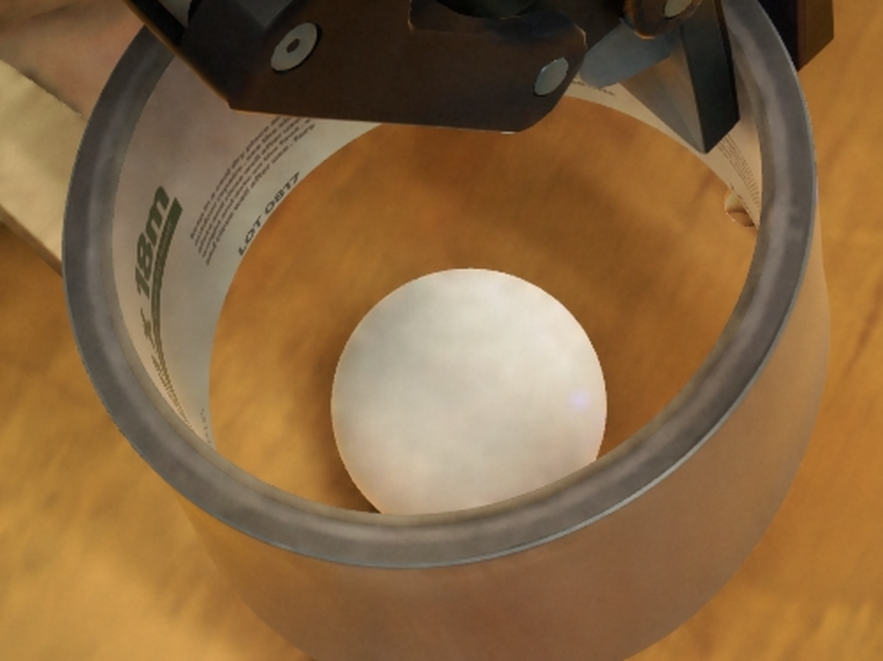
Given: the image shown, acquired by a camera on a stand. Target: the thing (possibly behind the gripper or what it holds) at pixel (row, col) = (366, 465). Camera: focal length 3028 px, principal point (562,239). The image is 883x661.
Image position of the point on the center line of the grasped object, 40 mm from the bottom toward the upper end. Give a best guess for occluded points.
(434,226)

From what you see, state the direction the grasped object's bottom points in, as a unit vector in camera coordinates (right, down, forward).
[0.14, 0.43, 0.89]

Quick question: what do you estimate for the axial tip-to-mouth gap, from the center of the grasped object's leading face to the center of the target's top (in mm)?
21.5 mm

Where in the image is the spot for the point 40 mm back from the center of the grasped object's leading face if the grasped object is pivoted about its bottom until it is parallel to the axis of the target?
(480,257)

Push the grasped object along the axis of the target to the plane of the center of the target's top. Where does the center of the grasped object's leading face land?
(489,404)

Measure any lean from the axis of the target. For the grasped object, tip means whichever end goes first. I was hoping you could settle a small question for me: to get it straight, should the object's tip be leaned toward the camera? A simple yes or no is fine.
No

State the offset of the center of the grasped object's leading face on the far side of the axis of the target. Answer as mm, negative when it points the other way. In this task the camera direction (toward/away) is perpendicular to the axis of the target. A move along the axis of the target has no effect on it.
-5.7

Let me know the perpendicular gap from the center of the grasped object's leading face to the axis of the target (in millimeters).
6.4 mm

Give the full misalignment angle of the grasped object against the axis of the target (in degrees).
10 degrees
